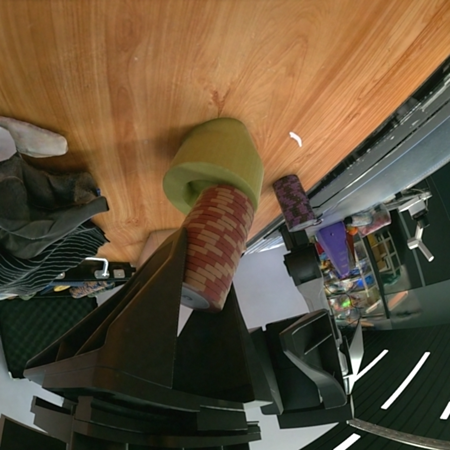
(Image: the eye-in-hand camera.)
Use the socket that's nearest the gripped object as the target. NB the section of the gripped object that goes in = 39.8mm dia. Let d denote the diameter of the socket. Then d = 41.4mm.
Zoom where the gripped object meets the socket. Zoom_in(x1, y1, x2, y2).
zoom_in(110, 150, 350, 390)
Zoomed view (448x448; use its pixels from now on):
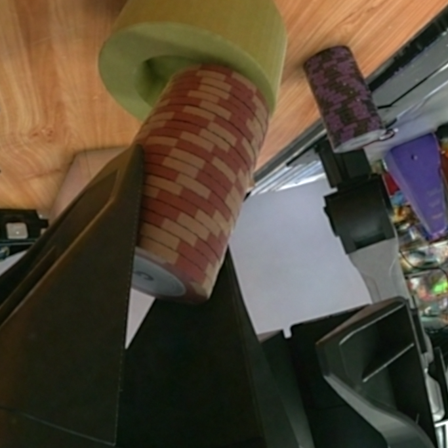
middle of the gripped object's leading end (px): (217, 107)
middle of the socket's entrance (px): (183, 92)
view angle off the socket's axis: 55 degrees
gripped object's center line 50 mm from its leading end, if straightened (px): (179, 239)
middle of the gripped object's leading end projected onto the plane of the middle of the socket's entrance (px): (221, 92)
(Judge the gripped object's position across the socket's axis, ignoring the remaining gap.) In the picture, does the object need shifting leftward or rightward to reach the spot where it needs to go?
It needs shifting leftward.
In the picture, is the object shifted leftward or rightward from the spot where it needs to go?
It's shifted rightward.
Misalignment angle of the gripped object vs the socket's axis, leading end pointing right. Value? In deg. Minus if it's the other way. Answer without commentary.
7
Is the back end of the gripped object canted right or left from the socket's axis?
left
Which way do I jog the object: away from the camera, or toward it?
away
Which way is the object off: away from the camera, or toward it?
toward
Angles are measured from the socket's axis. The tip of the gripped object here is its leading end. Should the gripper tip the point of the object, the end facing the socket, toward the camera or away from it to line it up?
Toward the camera
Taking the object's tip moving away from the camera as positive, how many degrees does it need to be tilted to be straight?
-7°
